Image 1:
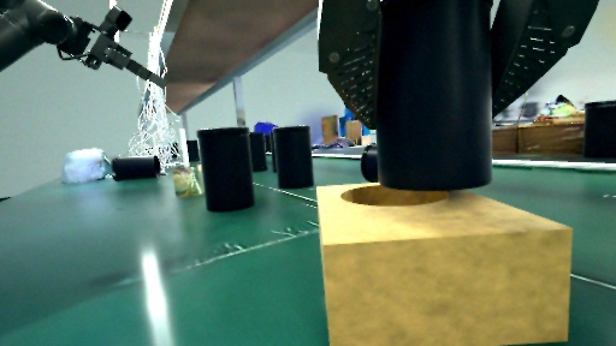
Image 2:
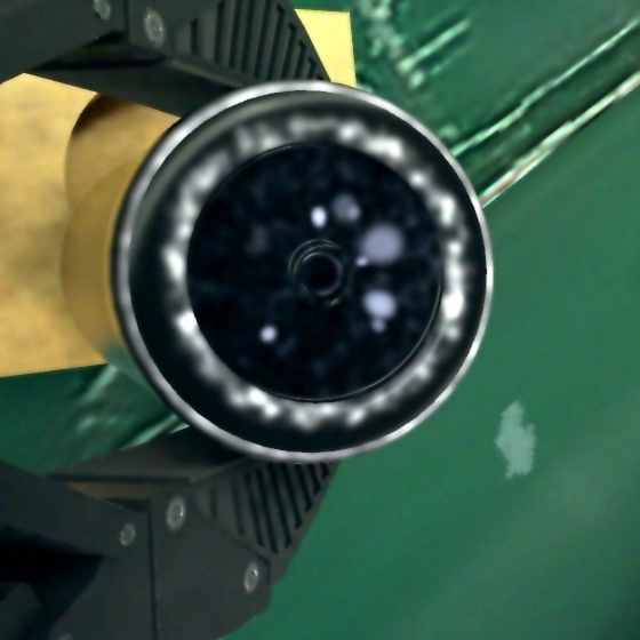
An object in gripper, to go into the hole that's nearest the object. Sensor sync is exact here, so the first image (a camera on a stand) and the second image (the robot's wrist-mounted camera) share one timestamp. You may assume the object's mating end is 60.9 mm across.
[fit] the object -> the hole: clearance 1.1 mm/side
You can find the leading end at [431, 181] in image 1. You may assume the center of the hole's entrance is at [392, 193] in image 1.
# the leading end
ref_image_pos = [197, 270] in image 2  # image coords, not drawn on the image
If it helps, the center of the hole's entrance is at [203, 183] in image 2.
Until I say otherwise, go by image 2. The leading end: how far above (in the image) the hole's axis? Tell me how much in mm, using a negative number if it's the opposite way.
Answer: -22.5
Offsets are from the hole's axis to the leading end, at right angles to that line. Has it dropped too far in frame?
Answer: Yes
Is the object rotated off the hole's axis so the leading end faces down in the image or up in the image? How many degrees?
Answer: Down, 0.7°
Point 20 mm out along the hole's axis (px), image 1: [391, 161]
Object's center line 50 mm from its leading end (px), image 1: [428, 95]
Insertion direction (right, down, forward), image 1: [0.07, 0.99, 0.13]
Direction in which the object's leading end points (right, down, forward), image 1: [0.08, 0.99, 0.11]
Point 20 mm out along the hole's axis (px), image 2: [221, 178]
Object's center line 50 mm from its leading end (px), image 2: [249, 272]
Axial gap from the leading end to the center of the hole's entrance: 6.9 mm
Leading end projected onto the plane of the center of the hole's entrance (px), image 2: [192, 270]
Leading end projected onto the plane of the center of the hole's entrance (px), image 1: [431, 192]
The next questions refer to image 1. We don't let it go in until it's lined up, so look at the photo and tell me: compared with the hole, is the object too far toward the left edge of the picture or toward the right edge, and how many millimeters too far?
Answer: Toward the right edge, 22.7 mm
